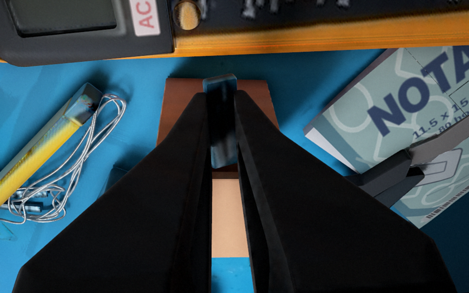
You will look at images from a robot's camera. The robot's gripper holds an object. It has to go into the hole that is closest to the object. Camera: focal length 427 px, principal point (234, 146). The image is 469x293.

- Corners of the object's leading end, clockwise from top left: (208, 163), (236, 156), (241, 162), (213, 170)
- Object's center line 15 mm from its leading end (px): (222, 121)
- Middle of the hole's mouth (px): (226, 164)
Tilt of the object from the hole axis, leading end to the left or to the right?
Right
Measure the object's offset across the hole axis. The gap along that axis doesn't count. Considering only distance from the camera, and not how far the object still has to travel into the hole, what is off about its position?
It is too close to the camera
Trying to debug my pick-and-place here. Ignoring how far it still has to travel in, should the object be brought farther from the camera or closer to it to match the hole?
Farther
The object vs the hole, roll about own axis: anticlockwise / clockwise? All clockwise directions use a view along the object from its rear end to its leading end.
Anticlockwise
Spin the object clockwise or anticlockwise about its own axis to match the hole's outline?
Clockwise
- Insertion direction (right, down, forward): [-0.06, 0.82, 0.58]
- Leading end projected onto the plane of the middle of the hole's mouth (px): (224, 170)
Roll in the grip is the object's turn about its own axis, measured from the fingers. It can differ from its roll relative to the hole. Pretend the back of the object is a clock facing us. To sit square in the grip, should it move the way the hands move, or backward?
It should move the way the hands move, 19°.
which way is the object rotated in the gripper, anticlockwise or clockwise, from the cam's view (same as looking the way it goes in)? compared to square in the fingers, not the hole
anticlockwise
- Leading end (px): (225, 163)
